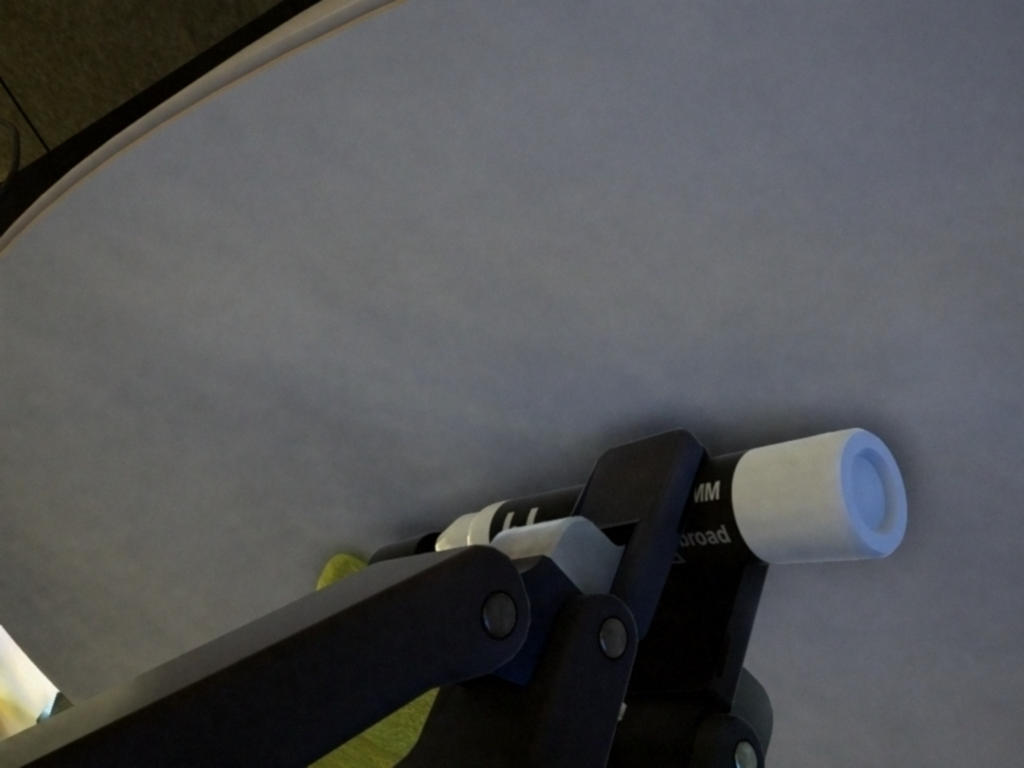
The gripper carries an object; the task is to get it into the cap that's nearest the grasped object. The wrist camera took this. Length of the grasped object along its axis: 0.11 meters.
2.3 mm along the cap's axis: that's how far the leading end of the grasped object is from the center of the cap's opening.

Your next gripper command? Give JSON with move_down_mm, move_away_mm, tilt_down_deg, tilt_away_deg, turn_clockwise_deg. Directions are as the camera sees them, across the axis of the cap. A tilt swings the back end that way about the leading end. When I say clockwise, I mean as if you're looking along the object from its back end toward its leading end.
{"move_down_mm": 2.4, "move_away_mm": -2.5, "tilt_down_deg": -8, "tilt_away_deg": 1, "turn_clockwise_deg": 0}
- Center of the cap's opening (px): (439, 561)
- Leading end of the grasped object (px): (449, 547)
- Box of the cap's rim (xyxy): [414, 532, 464, 592]
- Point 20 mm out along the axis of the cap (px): (485, 544)
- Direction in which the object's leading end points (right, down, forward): [-0.61, 0.23, 0.76]
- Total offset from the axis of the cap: 3.5 mm
